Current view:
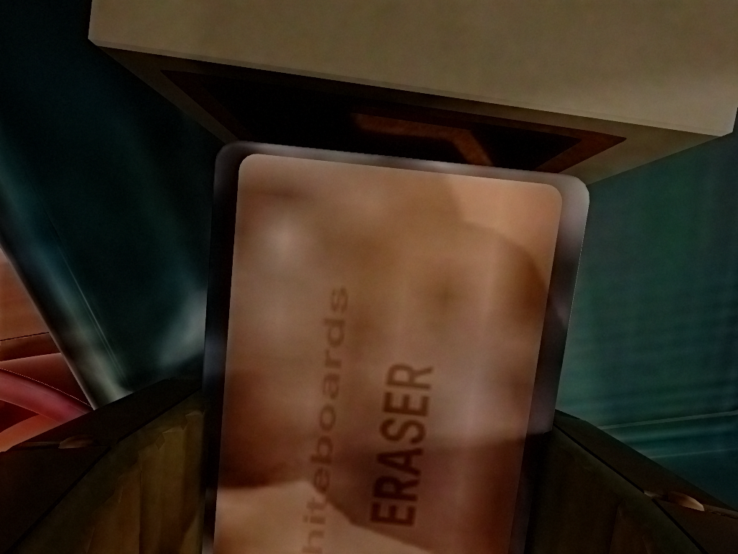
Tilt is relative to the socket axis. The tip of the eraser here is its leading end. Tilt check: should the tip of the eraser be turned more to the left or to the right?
right
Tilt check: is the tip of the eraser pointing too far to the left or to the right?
left
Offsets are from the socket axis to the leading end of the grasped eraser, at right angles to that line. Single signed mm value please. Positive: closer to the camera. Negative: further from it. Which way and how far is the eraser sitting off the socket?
6
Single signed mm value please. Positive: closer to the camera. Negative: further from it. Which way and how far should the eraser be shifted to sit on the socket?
-6
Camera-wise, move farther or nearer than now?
Farther
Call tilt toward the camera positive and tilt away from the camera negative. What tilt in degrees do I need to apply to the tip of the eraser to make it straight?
-2°
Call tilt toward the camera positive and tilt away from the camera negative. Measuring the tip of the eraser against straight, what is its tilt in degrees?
+2°
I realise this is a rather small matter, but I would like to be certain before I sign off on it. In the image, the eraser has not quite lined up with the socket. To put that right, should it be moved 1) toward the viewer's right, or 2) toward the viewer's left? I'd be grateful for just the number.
2
